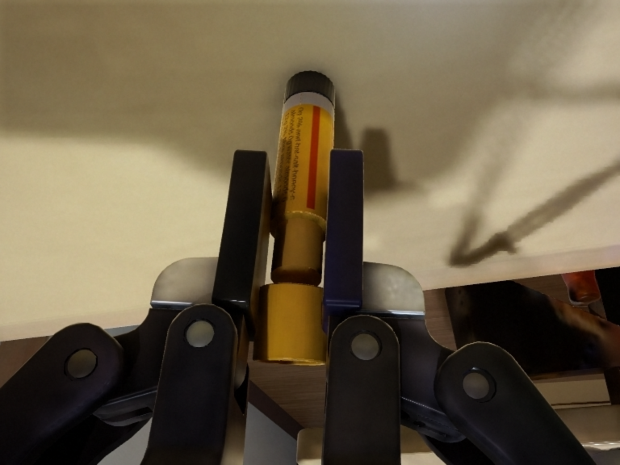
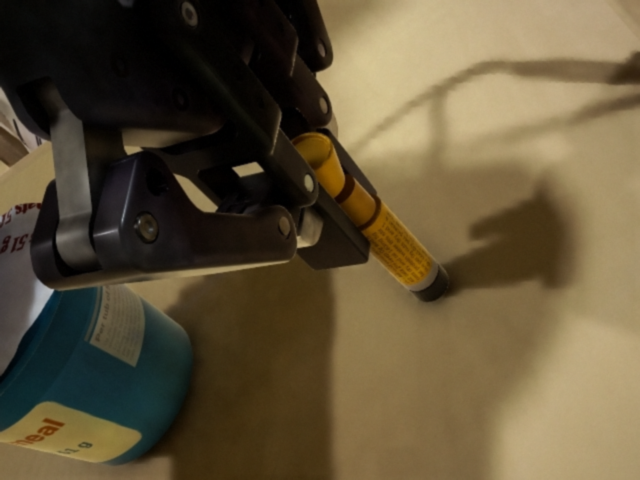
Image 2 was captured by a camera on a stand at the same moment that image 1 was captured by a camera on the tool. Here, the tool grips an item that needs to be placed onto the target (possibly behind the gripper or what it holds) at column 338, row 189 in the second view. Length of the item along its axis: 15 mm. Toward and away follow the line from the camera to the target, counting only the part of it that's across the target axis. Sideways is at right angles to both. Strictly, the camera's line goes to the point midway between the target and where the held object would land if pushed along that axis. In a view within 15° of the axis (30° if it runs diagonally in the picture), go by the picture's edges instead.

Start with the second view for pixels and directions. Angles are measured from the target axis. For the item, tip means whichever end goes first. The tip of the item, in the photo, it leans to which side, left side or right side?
left

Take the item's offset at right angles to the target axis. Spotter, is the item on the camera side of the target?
No

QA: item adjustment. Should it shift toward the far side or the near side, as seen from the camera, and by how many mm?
Near side, 2.1 mm

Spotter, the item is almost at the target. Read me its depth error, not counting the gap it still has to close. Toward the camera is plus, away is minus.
-2.1 mm

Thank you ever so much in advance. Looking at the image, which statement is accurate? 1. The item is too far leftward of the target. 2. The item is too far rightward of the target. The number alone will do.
1

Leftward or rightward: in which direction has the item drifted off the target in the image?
Leftward

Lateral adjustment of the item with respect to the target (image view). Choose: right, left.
Right

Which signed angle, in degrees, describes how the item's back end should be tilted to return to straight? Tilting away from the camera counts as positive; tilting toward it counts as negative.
+12°

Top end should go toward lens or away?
away

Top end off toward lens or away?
toward
